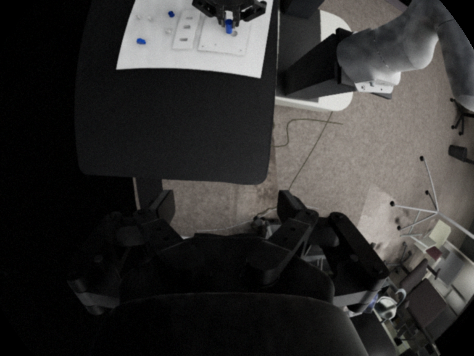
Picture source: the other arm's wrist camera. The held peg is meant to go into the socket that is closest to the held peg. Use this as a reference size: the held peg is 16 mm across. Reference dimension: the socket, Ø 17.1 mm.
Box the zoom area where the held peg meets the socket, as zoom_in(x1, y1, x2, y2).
zoom_in(180, 0, 280, 100)
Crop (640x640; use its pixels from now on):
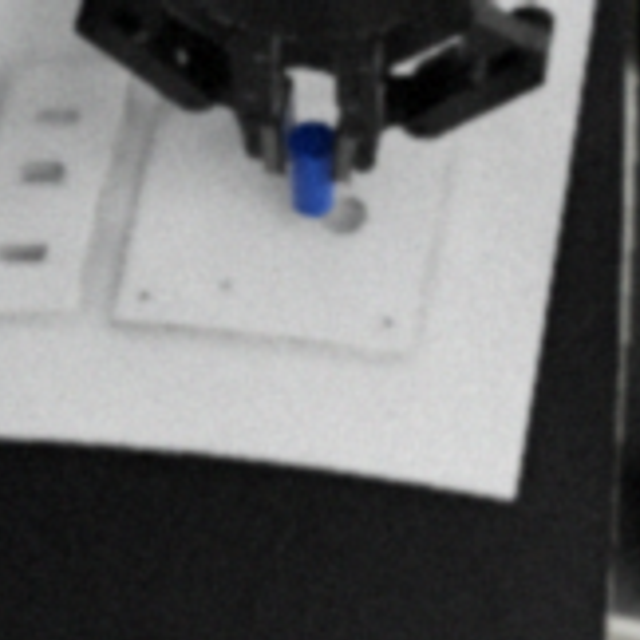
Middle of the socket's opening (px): [343, 213]
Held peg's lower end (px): [312, 199]
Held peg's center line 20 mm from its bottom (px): [312, 176]
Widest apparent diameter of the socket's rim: 47 px
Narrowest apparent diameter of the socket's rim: 37 px
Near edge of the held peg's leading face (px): [312, 217]
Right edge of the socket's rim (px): [366, 213]
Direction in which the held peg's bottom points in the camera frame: [-0.04, -0.31, 0.95]
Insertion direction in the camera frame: [-0.03, -0.31, 0.95]
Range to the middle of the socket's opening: 48.6 cm
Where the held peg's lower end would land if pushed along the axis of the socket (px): [312, 210]
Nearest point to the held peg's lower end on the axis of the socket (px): [343, 202]
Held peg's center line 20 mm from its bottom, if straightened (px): [311, 176]

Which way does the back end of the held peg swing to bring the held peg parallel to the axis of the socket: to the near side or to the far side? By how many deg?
0 deg

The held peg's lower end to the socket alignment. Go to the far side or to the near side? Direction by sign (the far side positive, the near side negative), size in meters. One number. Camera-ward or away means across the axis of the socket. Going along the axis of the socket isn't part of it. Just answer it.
-0.0014

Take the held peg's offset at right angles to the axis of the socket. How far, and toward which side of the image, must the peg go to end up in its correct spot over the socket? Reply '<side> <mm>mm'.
right 11.1mm

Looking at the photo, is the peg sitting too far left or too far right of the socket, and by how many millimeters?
Too far left, 11.1 mm
